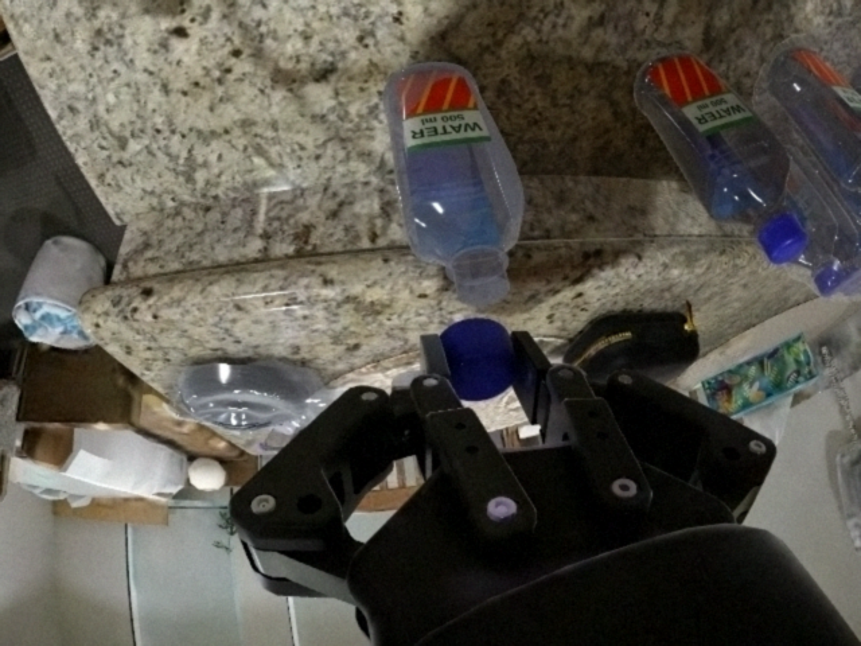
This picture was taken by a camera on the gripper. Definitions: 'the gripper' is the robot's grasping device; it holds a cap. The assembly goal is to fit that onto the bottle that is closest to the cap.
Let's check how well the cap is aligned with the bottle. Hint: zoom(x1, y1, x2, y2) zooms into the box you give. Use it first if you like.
zoom(360, 140, 610, 390)
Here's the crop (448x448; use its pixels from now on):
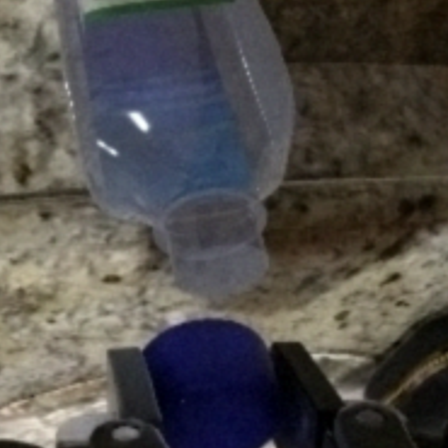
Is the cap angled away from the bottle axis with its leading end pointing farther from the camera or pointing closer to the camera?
Farther
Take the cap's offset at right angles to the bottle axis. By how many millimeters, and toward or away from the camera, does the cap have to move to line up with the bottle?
16.0 mm away from the camera.
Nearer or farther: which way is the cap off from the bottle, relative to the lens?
Nearer
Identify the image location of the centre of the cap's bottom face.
(201, 368)
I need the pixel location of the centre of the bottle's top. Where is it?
(221, 271)
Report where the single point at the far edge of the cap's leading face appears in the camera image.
(213, 412)
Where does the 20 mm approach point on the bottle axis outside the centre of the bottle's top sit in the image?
(238, 339)
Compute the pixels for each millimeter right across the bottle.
3.8
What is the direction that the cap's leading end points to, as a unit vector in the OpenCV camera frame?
[-0.08, -0.66, 0.75]
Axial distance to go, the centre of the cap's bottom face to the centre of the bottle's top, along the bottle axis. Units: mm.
32.7 mm
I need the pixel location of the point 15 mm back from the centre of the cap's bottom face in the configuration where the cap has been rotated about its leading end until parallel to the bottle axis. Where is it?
(214, 430)
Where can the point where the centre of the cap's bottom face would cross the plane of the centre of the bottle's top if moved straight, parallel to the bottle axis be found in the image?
(176, 248)
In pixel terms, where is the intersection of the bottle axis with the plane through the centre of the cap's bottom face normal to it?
(249, 384)
